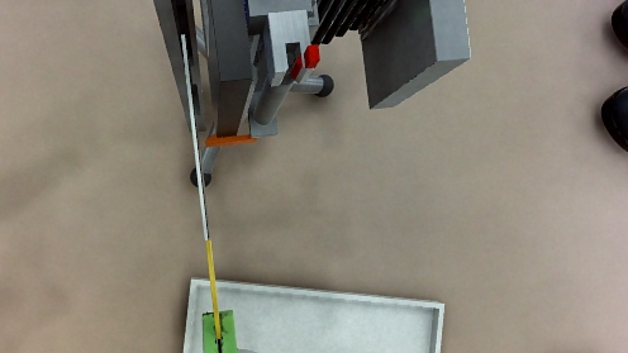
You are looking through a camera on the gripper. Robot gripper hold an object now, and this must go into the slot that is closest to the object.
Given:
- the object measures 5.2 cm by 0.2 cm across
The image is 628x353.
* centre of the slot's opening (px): [184, 37]
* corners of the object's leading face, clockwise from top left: [181, 34], [185, 34], [194, 91], [190, 92]
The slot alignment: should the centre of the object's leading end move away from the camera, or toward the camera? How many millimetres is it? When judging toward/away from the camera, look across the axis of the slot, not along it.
toward, 1.8 mm
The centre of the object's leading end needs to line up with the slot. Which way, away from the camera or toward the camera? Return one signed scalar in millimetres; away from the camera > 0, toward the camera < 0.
-1.8
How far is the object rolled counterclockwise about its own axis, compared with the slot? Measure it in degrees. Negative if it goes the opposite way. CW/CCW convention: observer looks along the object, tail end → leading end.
-1
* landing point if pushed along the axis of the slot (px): [185, 39]
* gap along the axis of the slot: 14.8 mm
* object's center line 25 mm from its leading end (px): [194, 116]
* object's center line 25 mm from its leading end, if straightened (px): [194, 116]
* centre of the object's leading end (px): [188, 68]
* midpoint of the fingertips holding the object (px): [218, 331]
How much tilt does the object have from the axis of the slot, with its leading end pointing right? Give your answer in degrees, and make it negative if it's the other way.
+1
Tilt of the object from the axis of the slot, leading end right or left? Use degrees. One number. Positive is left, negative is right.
-1
